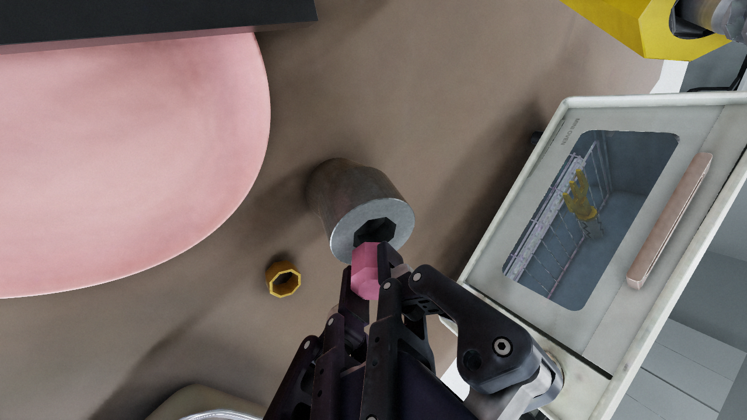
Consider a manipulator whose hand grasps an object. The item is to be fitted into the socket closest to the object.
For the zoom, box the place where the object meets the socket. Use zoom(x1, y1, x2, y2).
zoom(320, 180, 430, 290)
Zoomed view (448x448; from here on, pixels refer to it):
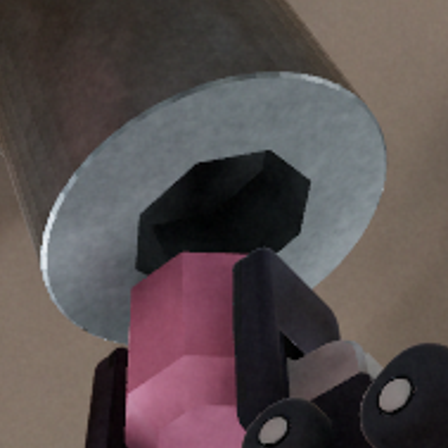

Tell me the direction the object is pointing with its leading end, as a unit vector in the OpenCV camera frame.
[-0.05, -0.51, 0.86]

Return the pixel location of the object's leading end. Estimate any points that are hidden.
[209, 315]

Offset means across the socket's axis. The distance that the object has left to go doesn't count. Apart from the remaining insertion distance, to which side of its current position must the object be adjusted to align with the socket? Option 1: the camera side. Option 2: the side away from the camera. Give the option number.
1

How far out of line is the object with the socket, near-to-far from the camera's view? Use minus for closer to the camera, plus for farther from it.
+12 mm

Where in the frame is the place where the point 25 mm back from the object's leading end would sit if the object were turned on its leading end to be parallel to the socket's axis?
[264, 432]

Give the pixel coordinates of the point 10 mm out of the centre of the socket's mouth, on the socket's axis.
[245, 265]

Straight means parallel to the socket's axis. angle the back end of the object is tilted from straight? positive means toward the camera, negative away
+16°

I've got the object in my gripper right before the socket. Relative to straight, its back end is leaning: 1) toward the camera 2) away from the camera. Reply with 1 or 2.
1

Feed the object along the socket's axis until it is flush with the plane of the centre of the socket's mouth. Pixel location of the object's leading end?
[195, 284]

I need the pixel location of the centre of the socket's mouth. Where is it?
[224, 224]

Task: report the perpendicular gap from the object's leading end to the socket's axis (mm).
15 mm
